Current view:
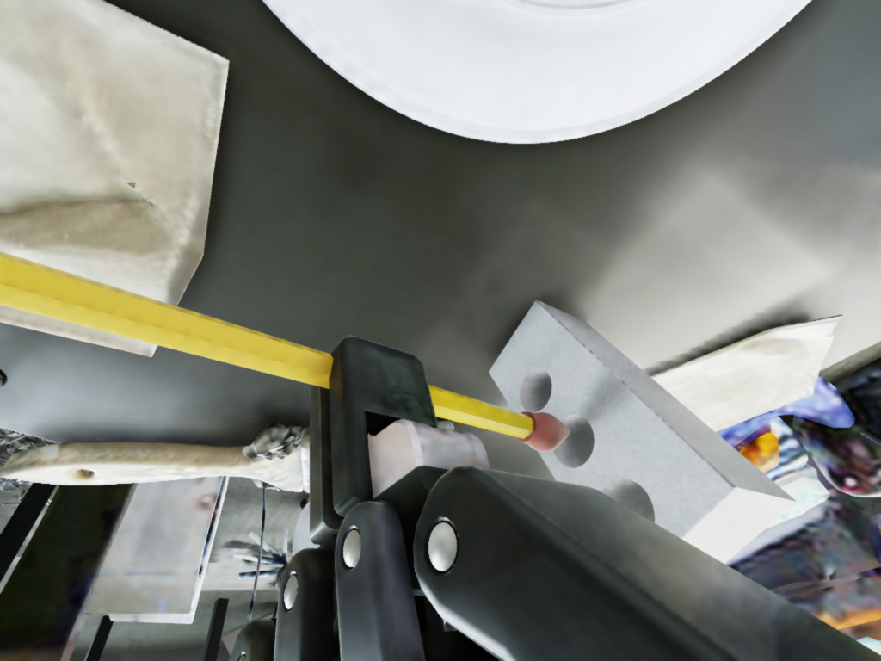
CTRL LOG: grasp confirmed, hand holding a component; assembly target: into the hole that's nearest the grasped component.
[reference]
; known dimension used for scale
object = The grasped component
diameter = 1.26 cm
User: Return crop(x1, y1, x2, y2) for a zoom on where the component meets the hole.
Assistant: crop(430, 360, 600, 530)
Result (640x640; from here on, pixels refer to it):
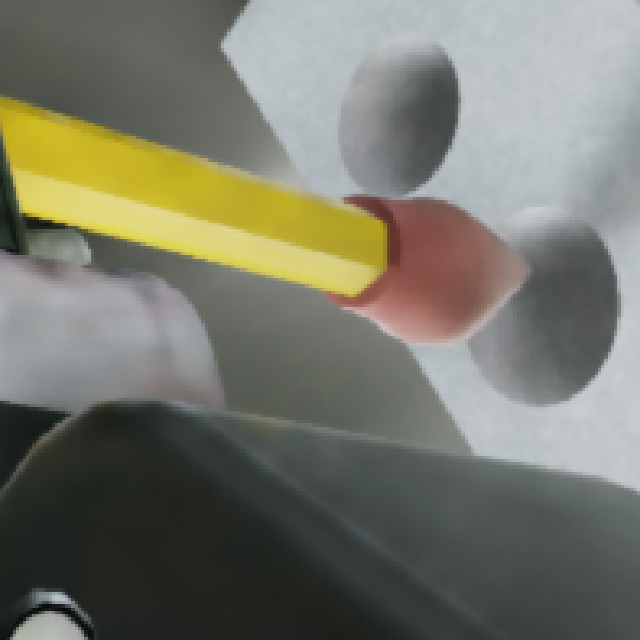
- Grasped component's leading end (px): (502, 292)
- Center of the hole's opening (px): (536, 304)
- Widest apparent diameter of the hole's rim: 200 px
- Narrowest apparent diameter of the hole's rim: 156 px
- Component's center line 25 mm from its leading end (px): (325, 243)
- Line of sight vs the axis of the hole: 42°
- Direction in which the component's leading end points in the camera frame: [0.76, 0.32, 0.57]
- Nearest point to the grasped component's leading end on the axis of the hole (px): (519, 300)
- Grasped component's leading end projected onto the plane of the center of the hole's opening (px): (519, 296)
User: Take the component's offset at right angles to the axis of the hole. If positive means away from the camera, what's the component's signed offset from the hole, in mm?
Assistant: +2 mm
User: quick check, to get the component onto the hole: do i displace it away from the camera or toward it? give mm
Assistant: toward the camera, 2 mm
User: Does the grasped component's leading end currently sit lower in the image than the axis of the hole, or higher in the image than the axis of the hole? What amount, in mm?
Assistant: 0 mm
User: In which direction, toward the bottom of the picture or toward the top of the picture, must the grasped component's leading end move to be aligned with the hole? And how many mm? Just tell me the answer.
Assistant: 0 mm
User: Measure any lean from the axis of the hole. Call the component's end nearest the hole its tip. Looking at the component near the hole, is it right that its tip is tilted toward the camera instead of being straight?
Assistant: No
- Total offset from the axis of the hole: 2 mm
